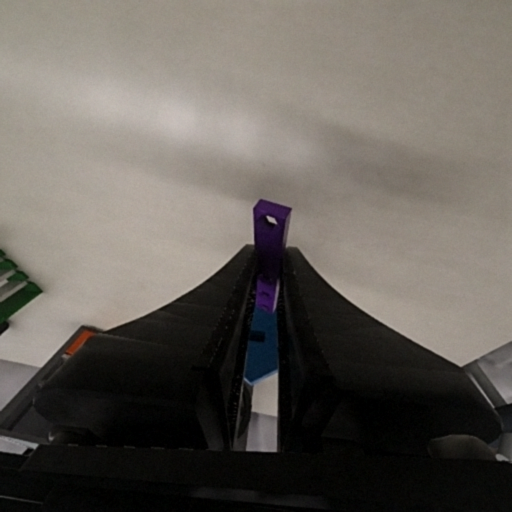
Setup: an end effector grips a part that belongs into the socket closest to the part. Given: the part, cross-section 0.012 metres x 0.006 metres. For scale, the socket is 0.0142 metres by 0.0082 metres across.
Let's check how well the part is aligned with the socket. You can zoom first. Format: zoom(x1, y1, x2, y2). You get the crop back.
zoom(220, 260, 320, 360)
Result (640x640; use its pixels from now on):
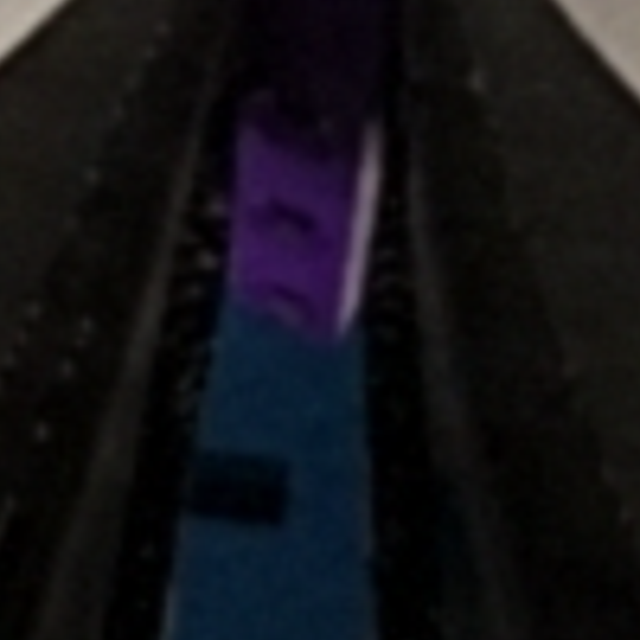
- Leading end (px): [295, 301]
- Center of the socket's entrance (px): [228, 485]
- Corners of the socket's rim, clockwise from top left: [177, 446], [288, 458], [282, 527], [167, 513]
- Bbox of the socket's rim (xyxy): [167, 446, 288, 527]
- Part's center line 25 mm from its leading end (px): [302, 193]
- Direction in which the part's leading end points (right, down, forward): [0.02, 0.60, 0.80]
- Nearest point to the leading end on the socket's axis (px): [217, 386]
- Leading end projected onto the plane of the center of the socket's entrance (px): [293, 411]
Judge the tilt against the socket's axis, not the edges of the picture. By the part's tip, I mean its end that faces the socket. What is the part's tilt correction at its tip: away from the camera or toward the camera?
The tip needs 2° toward the camera.
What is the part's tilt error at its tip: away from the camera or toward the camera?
The tip is off by 2° away from the camera.
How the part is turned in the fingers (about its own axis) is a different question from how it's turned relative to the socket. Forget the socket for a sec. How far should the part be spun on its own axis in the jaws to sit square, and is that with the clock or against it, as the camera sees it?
22 degrees against the clock
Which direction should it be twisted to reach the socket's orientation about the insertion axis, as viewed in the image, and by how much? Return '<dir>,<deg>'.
counterclockwise,20
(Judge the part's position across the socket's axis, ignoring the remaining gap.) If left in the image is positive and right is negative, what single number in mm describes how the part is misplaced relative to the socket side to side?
-8.6 mm
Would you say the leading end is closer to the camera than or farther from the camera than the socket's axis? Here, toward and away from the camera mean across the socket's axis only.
Farther
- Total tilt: 2 degrees
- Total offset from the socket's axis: 12.3 mm
